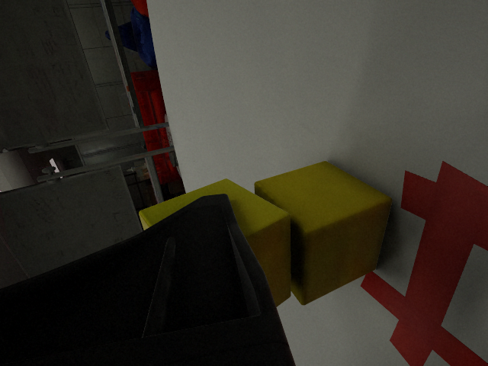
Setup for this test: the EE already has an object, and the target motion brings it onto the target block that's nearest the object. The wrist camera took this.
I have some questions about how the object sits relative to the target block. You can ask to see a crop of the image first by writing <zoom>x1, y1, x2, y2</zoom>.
<zoom>150, 120, 390, 360</zoom>
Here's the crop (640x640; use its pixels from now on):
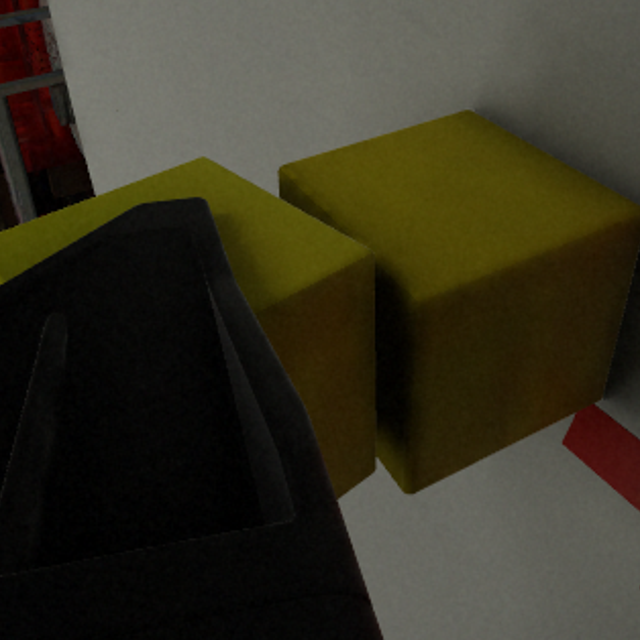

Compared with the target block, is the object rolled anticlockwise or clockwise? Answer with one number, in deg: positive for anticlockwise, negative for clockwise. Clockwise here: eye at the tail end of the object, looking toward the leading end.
4

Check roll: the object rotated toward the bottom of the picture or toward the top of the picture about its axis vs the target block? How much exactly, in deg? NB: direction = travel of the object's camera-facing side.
4° up

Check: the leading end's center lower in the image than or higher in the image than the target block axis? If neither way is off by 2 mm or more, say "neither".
Higher

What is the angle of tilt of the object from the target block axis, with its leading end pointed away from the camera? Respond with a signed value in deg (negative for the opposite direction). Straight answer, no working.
10
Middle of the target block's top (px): (336, 324)
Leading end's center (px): (287, 304)
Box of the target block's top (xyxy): [274, 163, 416, 501]
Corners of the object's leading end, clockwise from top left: (204, 153), (378, 248), (379, 472), (227, 340)
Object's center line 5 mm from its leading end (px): (267, 315)
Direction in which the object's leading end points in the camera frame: [0.80, -0.32, 0.50]
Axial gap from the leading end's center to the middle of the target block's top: 8.3 mm
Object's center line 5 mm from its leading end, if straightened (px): (264, 312)
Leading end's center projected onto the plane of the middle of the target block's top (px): (324, 290)
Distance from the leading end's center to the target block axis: 7.0 mm
